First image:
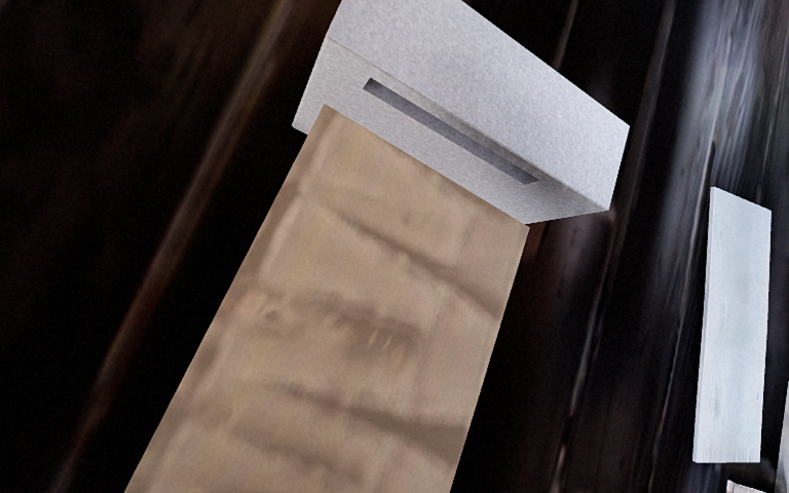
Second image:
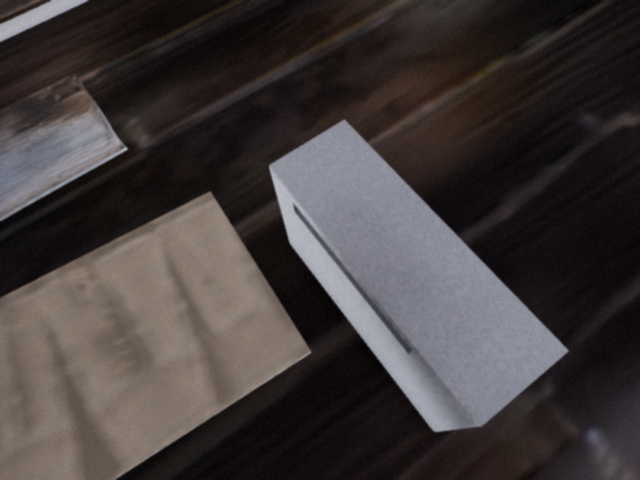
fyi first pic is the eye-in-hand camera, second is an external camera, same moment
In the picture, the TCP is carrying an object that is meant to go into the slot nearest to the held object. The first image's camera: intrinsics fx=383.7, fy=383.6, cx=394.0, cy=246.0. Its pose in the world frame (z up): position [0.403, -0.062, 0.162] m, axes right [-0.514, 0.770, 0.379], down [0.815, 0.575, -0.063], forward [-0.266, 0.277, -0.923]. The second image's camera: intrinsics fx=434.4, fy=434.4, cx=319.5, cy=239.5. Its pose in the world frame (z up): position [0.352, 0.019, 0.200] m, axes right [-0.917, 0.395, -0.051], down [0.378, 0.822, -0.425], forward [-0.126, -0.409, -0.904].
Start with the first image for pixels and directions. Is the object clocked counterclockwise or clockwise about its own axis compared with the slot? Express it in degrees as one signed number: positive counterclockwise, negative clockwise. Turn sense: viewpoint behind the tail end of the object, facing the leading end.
1
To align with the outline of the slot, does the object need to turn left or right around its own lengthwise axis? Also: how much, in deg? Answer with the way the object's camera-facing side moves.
Right, 1°
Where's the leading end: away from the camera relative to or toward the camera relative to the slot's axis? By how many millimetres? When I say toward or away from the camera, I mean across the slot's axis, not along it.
Toward, 26.0 mm
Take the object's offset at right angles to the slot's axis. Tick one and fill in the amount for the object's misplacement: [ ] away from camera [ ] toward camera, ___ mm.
Toward camera, 26.0 mm
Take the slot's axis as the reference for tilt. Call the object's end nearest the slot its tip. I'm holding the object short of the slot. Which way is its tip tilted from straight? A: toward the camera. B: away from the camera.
B
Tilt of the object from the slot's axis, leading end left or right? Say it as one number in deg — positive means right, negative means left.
2
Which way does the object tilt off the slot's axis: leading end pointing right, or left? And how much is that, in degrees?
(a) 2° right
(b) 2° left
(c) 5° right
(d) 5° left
a
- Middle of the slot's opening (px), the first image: (456, 137)
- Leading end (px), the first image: (435, 172)
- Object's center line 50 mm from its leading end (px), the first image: (360, 361)
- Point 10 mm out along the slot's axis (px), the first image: (447, 163)
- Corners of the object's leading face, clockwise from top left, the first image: (324, 103), (529, 227), (523, 228), (322, 107)
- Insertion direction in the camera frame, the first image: [0.34, -0.92, 0.20]
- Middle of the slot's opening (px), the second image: (347, 273)
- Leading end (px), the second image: (256, 265)
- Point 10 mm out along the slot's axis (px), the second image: (324, 289)
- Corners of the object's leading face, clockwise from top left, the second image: (210, 191), (311, 350), (311, 352), (212, 195)
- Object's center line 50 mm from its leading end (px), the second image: (102, 353)
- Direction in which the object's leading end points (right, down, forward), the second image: [0.84, -0.49, 0.24]
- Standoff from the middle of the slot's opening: 26.2 mm
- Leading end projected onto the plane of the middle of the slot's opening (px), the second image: (324, 220)
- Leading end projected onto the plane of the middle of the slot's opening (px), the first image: (465, 88)
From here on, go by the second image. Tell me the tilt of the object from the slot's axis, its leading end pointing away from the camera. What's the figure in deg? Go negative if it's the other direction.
2
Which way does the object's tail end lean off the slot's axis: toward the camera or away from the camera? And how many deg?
Toward, 2°
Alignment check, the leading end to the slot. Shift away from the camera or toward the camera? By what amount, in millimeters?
Away, 17.5 mm
